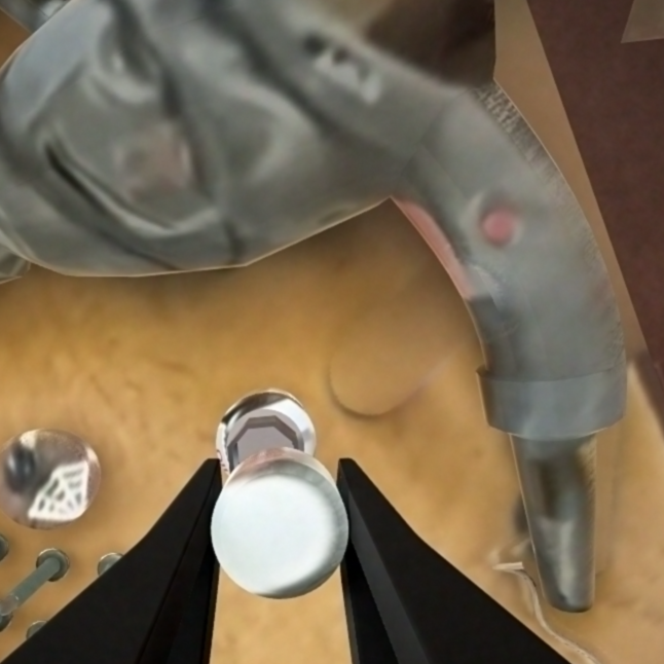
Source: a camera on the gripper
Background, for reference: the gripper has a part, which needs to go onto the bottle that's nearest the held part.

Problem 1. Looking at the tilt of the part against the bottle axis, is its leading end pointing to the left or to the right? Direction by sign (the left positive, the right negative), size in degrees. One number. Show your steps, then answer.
Leading end at [280, 506]
20 mm back along its center line: [279, 531]
If it were straight, that would be at [280, 538]
The difference has a component of 1.4 px to the left
At about 5.38 px/mm, that's 1.4 / 5.38 = 0.3 mm
Its back end leans asin(0.3 / 20) = 1° that way, so its leading end points to the right
=> -1
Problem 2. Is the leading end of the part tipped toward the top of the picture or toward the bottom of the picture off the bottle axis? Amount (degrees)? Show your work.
Leading end at [280, 506]
20 mm back along its center line: [279, 531]
If it were straight, that would be at [280, 538]
The difference has a component of 6.6 px toward the top of the picture
At about 5.34 px/mm, that's 6.6 / 5.34 = 1.2 mm
Its back end leans asin(1.2 / 20) = 3° that way, so its leading end points toward the bottom of the picture
=> Down, 3°
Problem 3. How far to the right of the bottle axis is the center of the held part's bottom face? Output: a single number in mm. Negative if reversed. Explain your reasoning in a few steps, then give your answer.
Leading end at [280, 506], bottle at [263, 458]
Gap along the axis ≈ 28.9 mm
Pushed straight on, it lands at [279, 476]
Its miss has a component of 16.0 px to the right
Scale that way ≈ 3.5 px/mm
Offset = 16.0 / 3.5 = 4.6 mm
=> +4.6
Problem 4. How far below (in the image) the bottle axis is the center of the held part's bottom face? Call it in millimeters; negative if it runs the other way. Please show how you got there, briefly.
Leading end at [280, 506], bottle at [263, 458]
Gap along the axis ≈ 28.9 mm
Pushed straight on, it lands at [279, 476]
Its miss has a component of 18.8 px toward the bottom of the picture
Scale that way ≈ 3.48 px/mm
Offset = 18.8 / 3.48 = 5.4 mm
=> +5.4
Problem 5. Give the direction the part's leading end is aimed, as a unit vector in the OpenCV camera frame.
[0.02, 0.04, 1.00]
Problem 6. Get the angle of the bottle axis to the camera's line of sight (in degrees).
11°
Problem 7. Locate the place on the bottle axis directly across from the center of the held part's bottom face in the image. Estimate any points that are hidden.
[260, 482]
